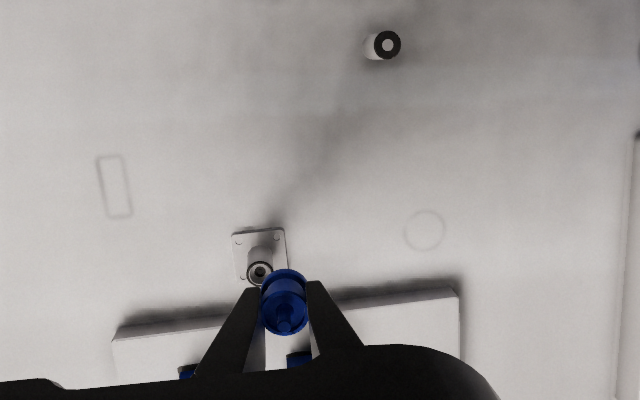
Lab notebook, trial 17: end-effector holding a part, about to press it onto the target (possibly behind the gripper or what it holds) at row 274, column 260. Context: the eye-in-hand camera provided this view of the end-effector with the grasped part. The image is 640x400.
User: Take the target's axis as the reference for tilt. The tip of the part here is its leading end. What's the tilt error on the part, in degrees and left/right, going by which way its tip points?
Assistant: 3° right
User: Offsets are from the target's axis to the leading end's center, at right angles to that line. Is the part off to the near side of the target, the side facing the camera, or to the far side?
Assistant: far
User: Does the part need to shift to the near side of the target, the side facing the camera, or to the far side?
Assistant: near
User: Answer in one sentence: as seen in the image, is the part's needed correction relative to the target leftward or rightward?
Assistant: Its needed correction is leftward.
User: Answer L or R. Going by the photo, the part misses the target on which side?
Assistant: R
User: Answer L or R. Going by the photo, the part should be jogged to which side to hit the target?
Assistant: L
